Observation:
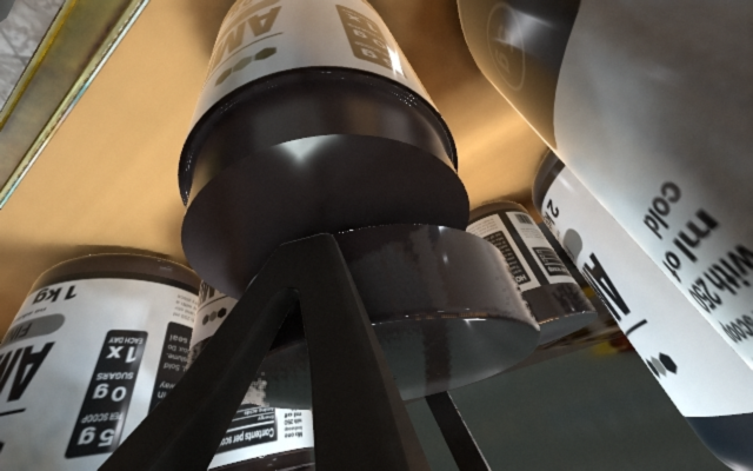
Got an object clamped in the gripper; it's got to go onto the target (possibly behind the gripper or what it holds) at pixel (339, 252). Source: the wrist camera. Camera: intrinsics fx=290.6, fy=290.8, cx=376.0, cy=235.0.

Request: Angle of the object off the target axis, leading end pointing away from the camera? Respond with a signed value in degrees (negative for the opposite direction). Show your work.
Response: If it were straight, the object would be seen about 68° from end-on
It's seen about 65° from end-on
Its tail end leans 68 - 65 = 3° towards the camera, so its leading end points away from the camera
Answer: +3
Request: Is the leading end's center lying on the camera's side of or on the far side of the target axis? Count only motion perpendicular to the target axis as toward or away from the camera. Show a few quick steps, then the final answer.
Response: Leading end at (379, 306), target at (339, 252)
Gap along the axis ≈ 9.6 mm
Pushed straight on, it lands at (374, 283)
Its miss has a component of 37.0 px away from the camera
Scale that way ≈ 1.45 px/mm
Offset = 37.0 / 1.45 = 25.5 mm
Answer: Far side
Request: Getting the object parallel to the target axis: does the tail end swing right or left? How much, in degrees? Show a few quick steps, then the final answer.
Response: Leading end at (379, 306)
20 mm back along its center line: (388, 363)
If it were straight, that would be at (392, 363)
The difference has a component of 4.1 px left
At about 3.08 px/mm, that's 4.1 / 3.08 = 1.3 mm
Its tail end leans asin(1.3 / 20) = 4° that way, so its leading end points right
Answer: Right, 4°
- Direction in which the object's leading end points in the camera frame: [-0.14, -0.77, 0.62]
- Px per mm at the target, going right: 3.2
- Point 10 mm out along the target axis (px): (344, 280)
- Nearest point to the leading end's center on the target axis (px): (343, 279)
